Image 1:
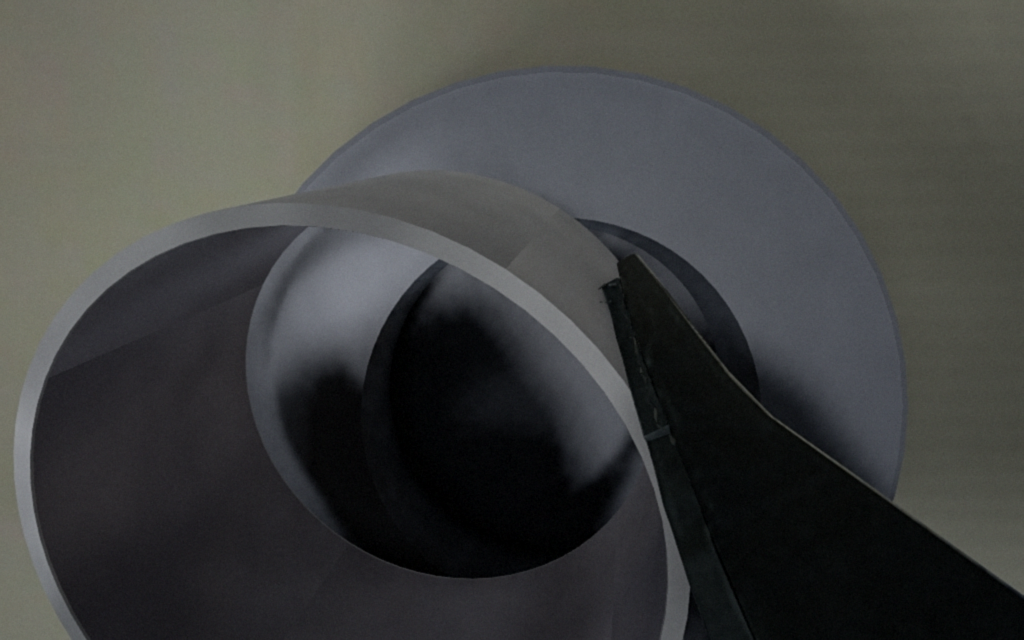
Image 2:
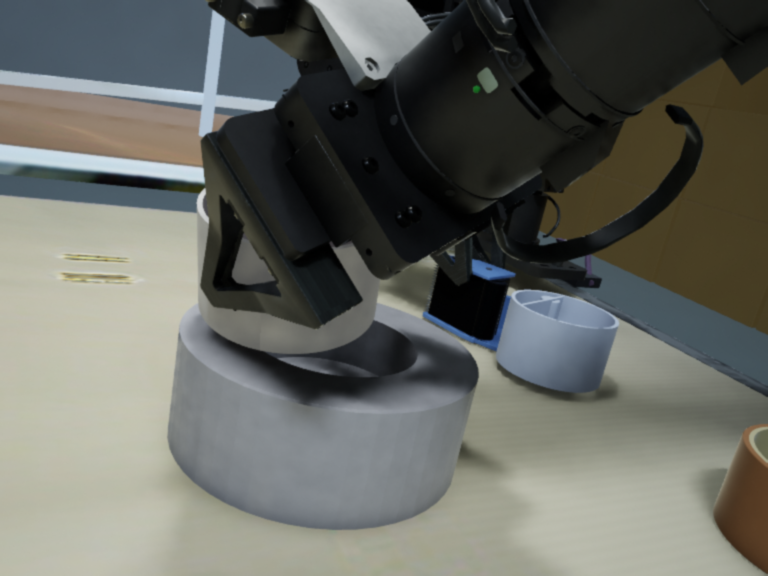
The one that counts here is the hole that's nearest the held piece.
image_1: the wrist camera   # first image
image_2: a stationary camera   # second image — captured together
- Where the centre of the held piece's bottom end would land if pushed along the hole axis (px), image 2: [283, 331]
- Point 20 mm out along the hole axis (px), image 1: [565, 445]
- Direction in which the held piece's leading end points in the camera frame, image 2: [-0.13, 0.85, 0.51]
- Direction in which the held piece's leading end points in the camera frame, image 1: [0.17, -0.28, 0.95]
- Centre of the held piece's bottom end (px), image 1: [440, 397]
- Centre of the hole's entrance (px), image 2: [333, 338]

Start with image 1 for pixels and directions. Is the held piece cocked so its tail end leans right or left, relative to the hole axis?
Left

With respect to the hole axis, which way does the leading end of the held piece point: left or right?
Right
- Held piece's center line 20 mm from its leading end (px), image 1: [405, 447]
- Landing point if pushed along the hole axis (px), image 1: [450, 382]

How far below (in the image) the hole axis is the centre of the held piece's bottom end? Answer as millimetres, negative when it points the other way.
-7.4

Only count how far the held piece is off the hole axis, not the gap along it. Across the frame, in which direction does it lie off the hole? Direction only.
left

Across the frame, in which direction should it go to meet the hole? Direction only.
right
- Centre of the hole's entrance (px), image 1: [559, 419]
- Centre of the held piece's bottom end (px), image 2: [288, 301]

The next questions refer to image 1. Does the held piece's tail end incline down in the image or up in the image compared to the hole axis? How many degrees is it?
11 degrees down

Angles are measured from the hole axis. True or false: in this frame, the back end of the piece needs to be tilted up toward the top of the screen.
True
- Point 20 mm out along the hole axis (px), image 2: [340, 298]
